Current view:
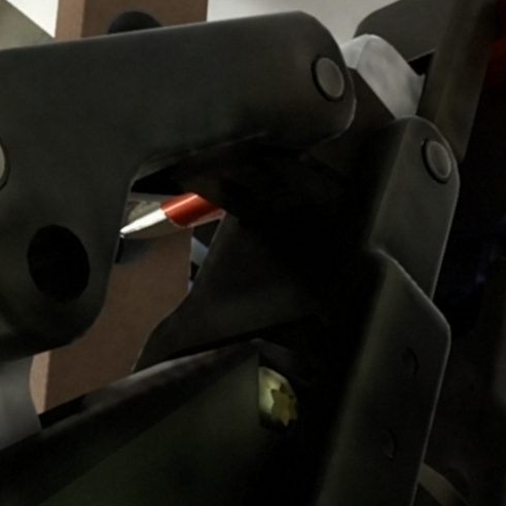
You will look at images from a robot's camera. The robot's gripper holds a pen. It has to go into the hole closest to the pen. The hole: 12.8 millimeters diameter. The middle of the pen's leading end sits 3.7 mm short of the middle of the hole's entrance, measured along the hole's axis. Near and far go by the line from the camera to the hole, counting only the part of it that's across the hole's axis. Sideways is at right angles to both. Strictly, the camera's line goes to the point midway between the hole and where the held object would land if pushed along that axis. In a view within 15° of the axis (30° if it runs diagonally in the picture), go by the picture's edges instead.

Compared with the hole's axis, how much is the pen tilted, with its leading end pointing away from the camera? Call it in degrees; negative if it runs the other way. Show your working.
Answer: Leading end at [123, 229]
10 mm back along its center line: [158, 211]
If it were straight, that would be at [137, 221]
The difference has a component of 25.7 px away from the camera
At about 5.21 px/mm, that's 25.7 / 5.21 = 4.9 mm
Its tail end leans asin(4.9 / 10) = 29° that way, so its leading end points toward the camera
So: -29
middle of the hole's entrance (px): [121, 230]
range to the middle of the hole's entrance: 22.0 cm
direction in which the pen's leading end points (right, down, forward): [-0.68, 0.40, 0.61]
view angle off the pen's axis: 47°
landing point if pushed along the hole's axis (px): [118, 231]
